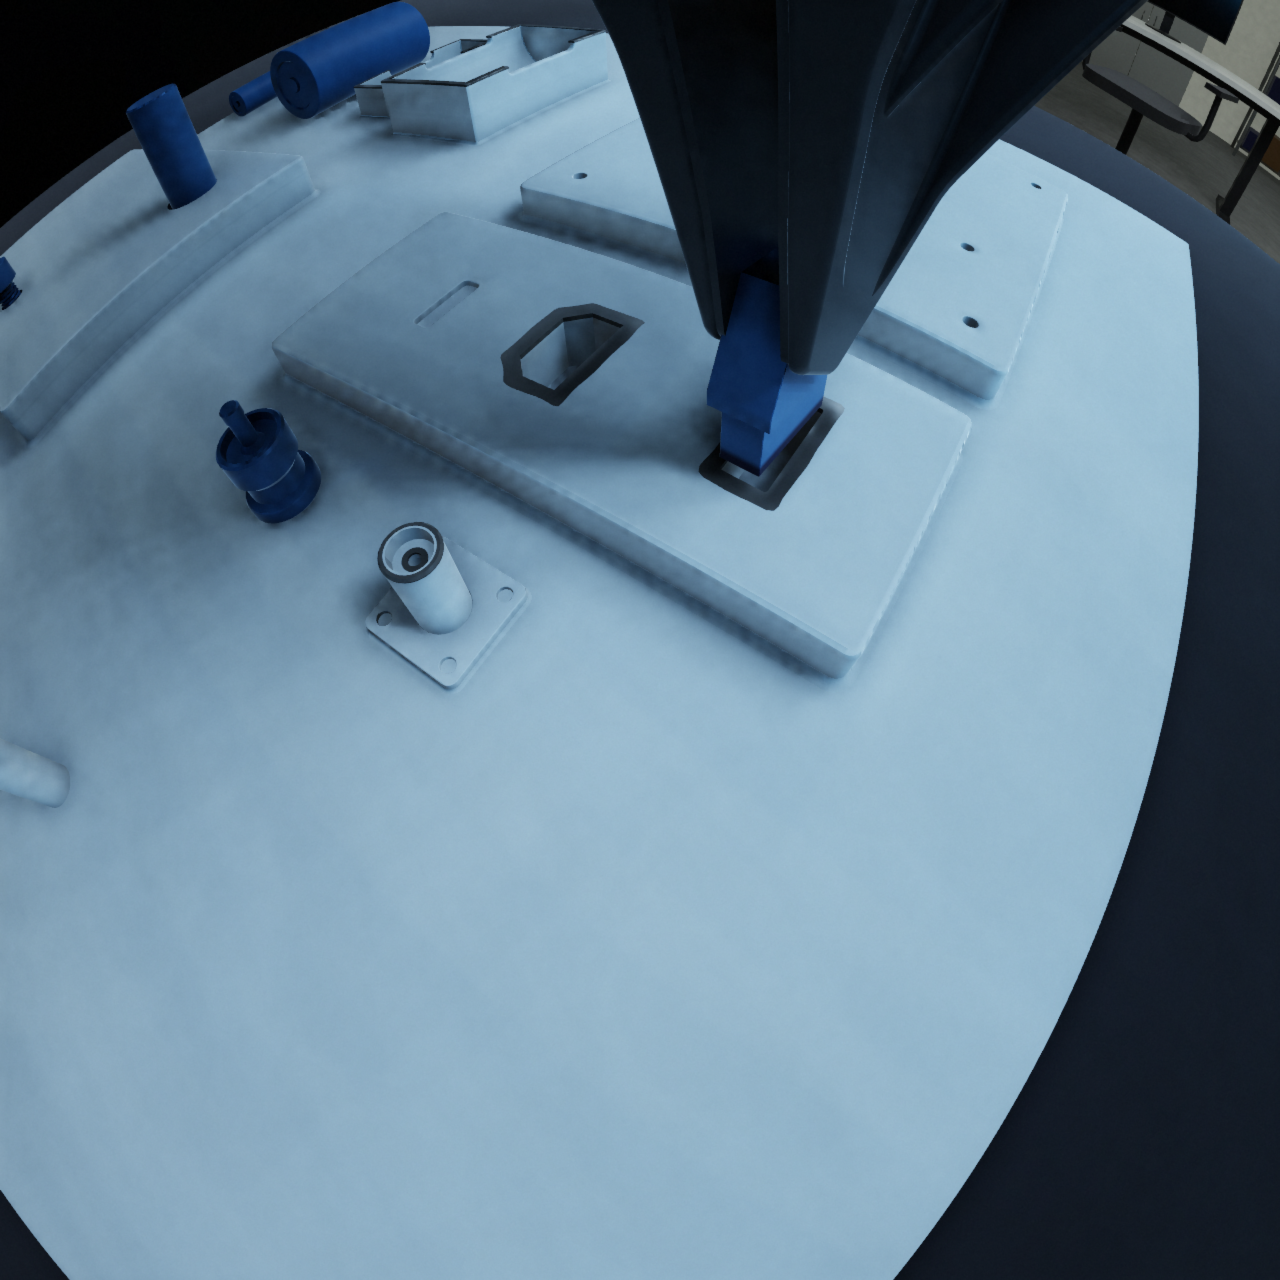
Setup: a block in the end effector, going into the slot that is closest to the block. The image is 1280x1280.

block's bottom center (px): [773, 429]
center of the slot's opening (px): [774, 437]
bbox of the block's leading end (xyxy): [719, 387, 822, 477]
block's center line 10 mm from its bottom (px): [779, 375]
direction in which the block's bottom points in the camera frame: [0.06, 0.47, 0.88]
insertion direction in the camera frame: [0.01, 0.40, 0.92]
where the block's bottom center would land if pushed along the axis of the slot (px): [771, 435]
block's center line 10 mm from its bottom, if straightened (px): [784, 379]
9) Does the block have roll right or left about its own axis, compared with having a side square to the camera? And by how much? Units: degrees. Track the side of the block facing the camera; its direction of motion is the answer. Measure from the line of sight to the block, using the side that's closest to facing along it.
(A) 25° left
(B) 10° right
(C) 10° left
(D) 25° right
A
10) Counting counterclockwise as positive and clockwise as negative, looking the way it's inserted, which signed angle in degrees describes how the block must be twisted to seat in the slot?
3°
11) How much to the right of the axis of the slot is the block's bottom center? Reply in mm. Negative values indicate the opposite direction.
-0.5
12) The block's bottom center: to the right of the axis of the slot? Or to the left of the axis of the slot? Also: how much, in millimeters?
left, 0.5 mm
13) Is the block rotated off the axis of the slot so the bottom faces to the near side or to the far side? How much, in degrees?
near side, 4°
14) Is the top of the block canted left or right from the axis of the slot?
left
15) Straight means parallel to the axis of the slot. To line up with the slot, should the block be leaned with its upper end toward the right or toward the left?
Its upper end should be leaned toward the right.
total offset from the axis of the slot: 0.5 mm
